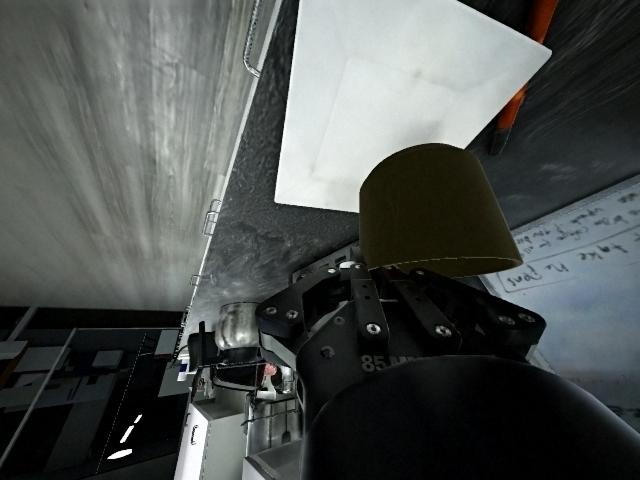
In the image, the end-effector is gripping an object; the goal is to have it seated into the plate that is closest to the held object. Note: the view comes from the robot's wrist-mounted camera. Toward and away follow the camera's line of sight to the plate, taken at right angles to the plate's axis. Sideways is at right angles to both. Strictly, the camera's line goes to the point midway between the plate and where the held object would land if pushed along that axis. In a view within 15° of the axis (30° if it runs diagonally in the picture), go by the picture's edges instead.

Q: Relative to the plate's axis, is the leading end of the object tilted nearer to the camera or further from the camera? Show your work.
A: If it were straight, the object would be seen about 48° from end-on
It's seen about 56° from end-on
Its back end leans 56 - 48 = 8° further from the camera, so its leading end points nearer to the camera
So: nearer
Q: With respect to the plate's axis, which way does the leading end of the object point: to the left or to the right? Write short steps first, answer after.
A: Leading end at (410, 175)
50 mm back along its center line: (419, 223)
If it were straight, that would be at (432, 215)
The difference has a component of 15.6 px to the left
At about 1.35 px/mm, that's 15.6 / 1.35 = 11.6 mm
Its back end leans asin(11.6 / 50) = 13° that way, so its leading end points to the right
So: right
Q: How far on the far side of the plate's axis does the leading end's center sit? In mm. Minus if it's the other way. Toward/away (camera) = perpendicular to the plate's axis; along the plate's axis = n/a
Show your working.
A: Leading end at (410, 175), plate at (381, 143)
Gap along the axis ≈ 28.1 mm
Pushed straight in, it lands at (400, 158)
Its miss has a component of 22.9 px further from the camera
Scale that way ≈ 0.78 px/mm
Offset = 22.9 / 0.78 = 29.4 mm
So: 29.4
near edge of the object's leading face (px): (396, 150)
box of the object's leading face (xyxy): [367, 141, 462, 198]
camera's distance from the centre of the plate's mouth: 21.2 cm
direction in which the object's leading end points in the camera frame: [0.00, -0.95, 0.32]
